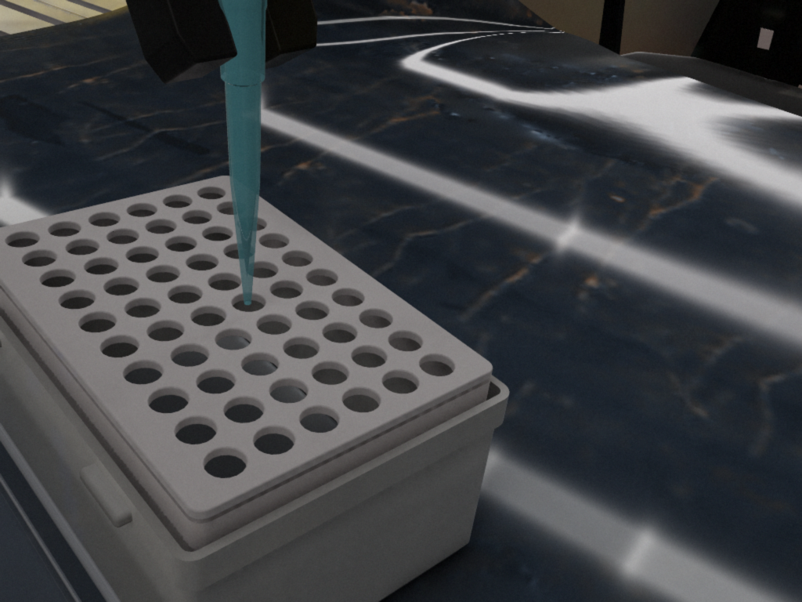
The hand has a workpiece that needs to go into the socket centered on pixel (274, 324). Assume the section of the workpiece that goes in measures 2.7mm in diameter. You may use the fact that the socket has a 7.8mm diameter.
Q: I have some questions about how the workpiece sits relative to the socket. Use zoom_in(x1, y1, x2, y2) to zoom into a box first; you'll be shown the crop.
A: zoom_in(150, 170, 330, 350)
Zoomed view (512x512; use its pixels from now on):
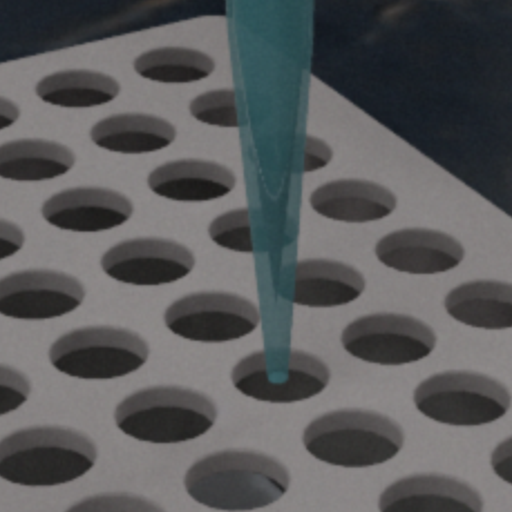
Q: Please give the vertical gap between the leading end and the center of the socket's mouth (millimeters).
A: 2.5 mm
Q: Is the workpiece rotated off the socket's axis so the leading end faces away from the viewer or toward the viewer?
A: Away
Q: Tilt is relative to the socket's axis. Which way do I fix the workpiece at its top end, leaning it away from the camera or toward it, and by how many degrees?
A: Away from the camera, 2°
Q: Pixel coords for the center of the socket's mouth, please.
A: [353, 437]
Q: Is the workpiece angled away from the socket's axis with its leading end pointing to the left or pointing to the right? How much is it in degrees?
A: Right, 1°
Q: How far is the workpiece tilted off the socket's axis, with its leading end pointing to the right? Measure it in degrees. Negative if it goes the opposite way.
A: +1
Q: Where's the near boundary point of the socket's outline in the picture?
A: [353, 465]
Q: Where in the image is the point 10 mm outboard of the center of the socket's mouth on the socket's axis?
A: [356, 330]
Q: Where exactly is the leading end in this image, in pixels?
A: [277, 377]
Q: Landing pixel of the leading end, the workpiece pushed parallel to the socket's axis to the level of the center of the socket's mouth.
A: [277, 403]
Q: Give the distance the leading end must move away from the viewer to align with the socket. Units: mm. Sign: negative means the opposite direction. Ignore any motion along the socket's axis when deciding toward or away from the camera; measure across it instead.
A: -4.5
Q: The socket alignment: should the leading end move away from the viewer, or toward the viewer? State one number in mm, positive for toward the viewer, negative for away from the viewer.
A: +4.5
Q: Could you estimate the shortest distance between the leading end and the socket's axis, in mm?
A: 7.5 mm
